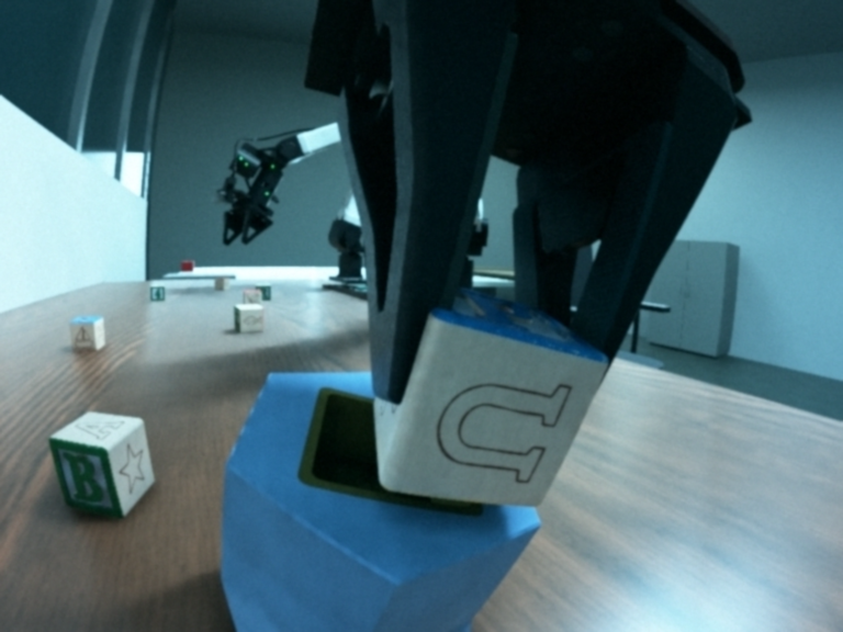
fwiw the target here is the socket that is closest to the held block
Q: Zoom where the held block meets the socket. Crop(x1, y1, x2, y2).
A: crop(240, 212, 660, 632)
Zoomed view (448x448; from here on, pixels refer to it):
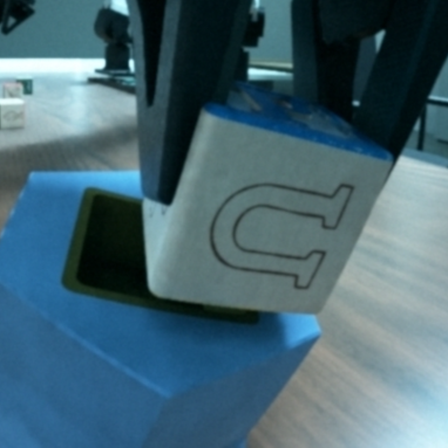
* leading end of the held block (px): [223, 258]
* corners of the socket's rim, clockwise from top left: [94, 192], [224, 223], [247, 315], [74, 283]
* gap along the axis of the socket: 5.8 mm
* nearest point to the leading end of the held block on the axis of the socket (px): [170, 226]
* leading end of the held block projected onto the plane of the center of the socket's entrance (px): [213, 281]
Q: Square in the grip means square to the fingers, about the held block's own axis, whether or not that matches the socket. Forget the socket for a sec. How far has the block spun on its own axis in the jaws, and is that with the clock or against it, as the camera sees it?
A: 5.0 degrees with the clock
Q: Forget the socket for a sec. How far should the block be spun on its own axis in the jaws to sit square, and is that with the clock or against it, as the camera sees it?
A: 5.0 degrees against the clock
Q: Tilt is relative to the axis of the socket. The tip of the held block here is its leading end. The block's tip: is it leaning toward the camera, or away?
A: toward
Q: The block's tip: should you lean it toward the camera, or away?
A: away
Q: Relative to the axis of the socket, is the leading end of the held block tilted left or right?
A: right
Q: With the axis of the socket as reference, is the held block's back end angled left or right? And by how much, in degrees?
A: left, 1.8°
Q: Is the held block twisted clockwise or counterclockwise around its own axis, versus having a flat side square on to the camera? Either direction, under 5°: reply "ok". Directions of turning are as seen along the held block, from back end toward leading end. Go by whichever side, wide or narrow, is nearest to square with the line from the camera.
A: counterclockwise
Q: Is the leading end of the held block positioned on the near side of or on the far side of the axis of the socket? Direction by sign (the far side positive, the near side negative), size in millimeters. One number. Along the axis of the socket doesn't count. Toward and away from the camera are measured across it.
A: -3.9
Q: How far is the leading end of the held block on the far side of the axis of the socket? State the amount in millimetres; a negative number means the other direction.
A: -3.9
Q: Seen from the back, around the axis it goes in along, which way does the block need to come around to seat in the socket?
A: Clockwise
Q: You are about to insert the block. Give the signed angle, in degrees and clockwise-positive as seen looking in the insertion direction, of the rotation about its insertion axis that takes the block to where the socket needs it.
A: +1.9°
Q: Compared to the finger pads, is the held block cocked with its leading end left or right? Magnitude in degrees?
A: right, 0.3°
